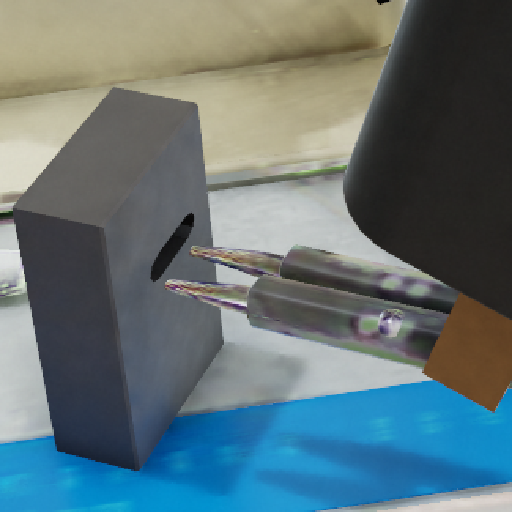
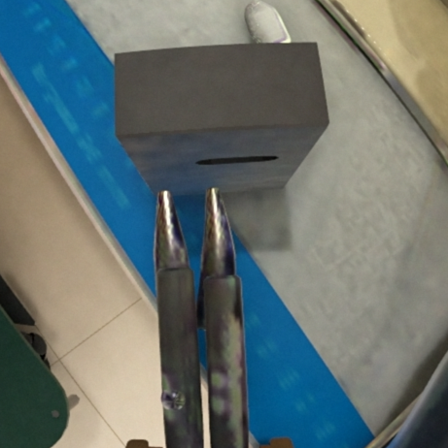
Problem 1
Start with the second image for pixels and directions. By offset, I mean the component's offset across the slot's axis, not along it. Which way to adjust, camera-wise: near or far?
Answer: Far.
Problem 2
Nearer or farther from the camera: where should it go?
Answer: farther
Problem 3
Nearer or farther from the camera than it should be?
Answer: nearer
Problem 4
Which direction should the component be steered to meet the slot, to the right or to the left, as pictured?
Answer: It should be steered to the right.
